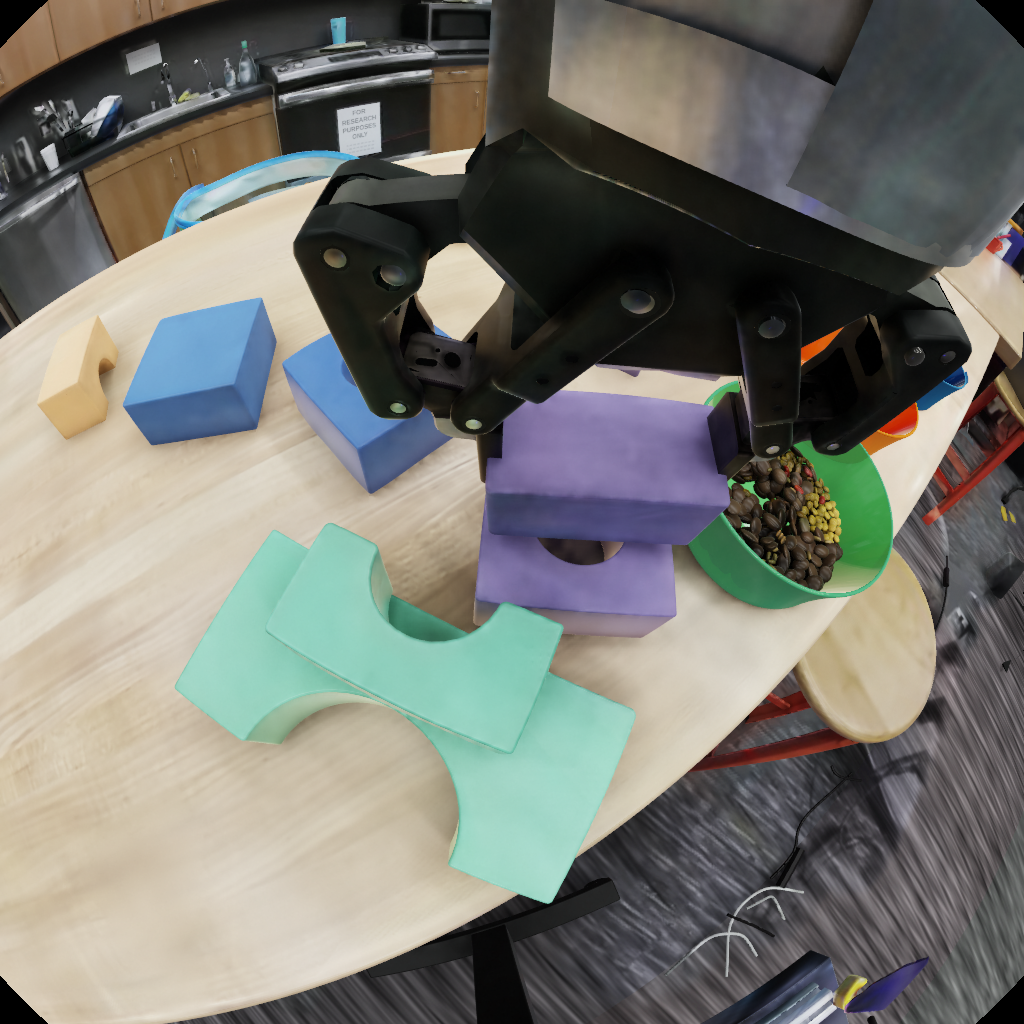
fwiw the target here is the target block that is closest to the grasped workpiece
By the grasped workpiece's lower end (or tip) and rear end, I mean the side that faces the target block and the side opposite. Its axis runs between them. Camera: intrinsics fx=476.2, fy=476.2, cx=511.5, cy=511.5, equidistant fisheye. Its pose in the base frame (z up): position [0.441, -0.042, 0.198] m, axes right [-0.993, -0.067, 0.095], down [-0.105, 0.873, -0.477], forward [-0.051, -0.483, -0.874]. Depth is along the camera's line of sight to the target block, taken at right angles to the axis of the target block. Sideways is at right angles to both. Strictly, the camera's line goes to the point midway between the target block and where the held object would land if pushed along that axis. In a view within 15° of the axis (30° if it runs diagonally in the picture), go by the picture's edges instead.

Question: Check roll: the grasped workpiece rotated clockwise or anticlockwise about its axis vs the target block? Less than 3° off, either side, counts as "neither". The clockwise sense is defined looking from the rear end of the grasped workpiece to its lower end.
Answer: neither

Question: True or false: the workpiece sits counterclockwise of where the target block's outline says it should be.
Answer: True.

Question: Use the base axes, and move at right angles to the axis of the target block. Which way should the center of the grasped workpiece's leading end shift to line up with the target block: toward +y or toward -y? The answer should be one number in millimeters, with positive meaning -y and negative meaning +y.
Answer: -5.6

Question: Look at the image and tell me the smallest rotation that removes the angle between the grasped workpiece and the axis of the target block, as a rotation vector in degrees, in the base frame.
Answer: [6, -3, 0]

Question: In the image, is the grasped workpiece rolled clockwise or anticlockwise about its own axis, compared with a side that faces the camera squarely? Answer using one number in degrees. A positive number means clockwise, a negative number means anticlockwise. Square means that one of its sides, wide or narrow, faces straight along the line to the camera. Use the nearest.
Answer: -22.9

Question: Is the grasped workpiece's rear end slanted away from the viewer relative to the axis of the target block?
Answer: no

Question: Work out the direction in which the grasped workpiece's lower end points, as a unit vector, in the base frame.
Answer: [-0.05, -0.10, -0.99]

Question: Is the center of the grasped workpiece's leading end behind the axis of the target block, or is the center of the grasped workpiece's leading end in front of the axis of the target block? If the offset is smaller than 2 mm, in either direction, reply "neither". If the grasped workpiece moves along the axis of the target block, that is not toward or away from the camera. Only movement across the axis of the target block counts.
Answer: behind

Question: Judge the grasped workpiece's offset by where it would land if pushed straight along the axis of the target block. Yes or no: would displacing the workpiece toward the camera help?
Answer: Yes
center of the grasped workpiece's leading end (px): (592, 493)
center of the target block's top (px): (581, 518)
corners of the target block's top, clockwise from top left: (492, 429), (662, 451), (678, 618), (473, 602)
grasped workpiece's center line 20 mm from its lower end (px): (603, 468)
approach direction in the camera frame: [-0.10, 0.48, 0.87]
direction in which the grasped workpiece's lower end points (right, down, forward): [-0.04, 0.39, 0.92]
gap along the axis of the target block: 10.0 mm
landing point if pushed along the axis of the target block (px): (586, 506)
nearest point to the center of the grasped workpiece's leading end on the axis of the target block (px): (587, 505)
